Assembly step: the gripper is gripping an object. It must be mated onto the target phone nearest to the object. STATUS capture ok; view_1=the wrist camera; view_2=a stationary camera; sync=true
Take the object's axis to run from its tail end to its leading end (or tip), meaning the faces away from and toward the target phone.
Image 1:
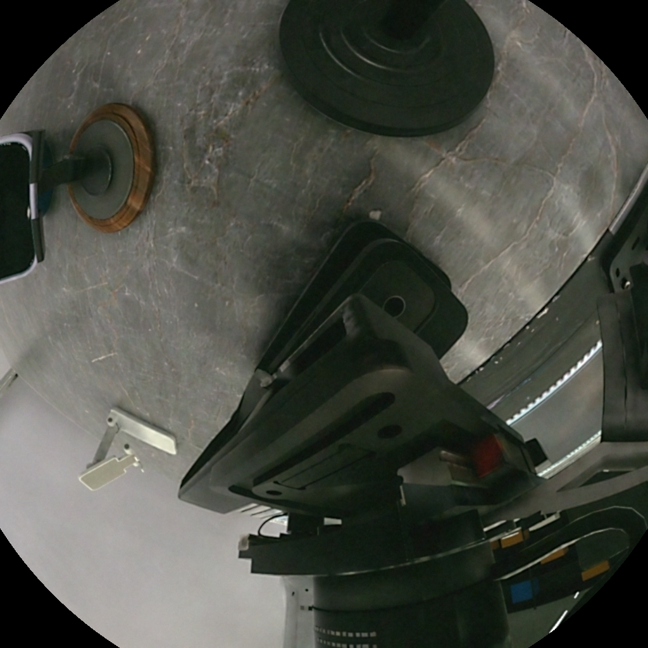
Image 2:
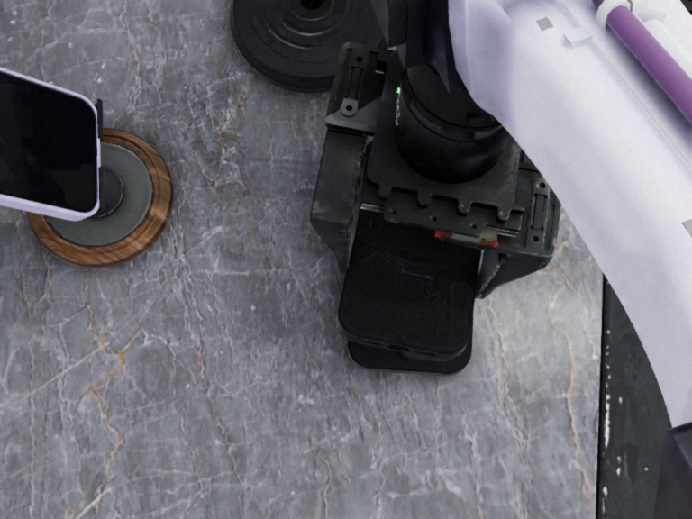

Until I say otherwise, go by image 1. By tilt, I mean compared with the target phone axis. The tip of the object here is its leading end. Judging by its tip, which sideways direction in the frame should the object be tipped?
Right
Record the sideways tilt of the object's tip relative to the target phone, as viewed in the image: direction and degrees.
Left, 11°
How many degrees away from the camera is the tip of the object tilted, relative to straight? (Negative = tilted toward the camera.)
8°
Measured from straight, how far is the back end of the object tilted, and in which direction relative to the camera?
8°, toward the camera
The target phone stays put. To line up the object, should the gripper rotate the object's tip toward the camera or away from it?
Rotate the tip 8° toward the camera.
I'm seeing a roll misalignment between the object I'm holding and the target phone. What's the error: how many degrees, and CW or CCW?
7° CW
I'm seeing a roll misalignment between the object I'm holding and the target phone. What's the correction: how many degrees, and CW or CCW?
7° CCW
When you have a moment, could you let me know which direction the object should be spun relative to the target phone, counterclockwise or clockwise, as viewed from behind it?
Counterclockwise
